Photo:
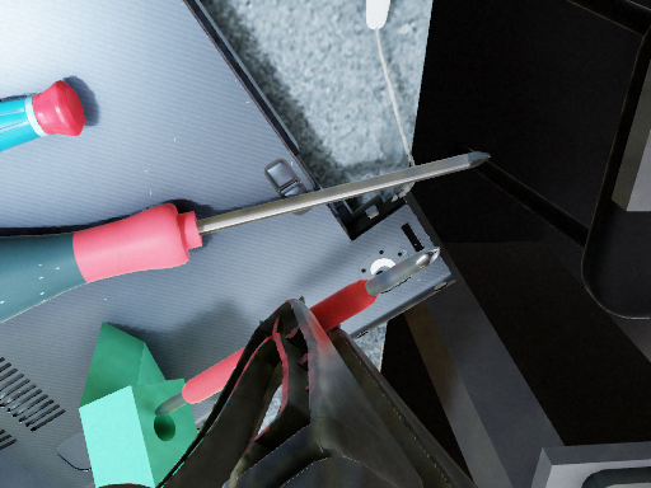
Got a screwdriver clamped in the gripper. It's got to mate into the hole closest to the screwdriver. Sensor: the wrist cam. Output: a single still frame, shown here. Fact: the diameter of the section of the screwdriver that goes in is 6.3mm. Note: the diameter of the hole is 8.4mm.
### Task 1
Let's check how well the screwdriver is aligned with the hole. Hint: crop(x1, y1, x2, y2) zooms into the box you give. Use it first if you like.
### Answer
crop(120, 330, 250, 460)
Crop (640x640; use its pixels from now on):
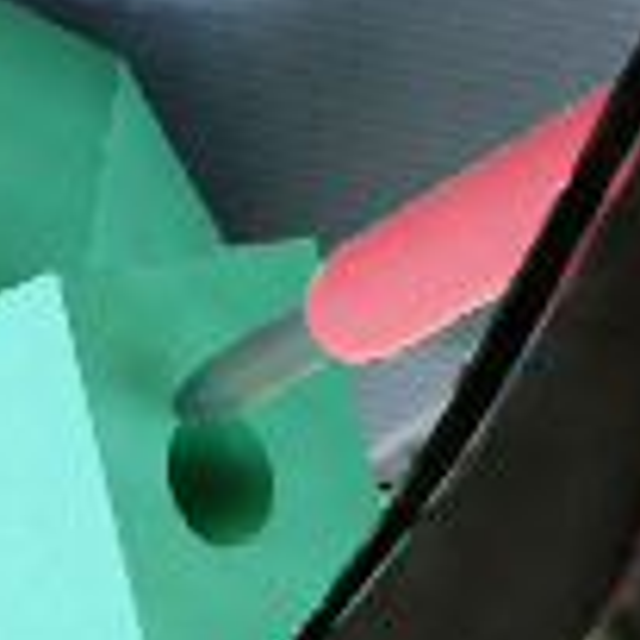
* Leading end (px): [184, 407]
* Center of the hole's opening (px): [221, 477]
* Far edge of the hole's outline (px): [268, 457]
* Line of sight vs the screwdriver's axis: 37°
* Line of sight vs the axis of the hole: 45°
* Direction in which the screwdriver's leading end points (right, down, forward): [-0.69, 0.46, 0.56]
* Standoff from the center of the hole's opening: 1 mm
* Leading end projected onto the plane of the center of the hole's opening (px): [170, 412]
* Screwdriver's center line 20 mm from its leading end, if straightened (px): [430, 305]
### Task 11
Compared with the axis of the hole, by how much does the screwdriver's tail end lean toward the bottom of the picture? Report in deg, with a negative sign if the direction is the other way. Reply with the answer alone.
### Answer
-5
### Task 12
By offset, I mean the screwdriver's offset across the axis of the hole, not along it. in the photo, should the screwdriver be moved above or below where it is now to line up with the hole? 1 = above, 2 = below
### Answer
2
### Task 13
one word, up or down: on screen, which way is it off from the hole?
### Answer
up
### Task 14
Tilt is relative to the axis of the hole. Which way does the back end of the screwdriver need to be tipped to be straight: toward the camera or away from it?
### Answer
The back end needs to be tipped away from the camera.
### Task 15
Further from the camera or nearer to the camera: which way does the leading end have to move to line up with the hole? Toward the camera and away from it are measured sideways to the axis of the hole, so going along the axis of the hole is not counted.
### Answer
Further
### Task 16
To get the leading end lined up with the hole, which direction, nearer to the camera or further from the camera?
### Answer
Further
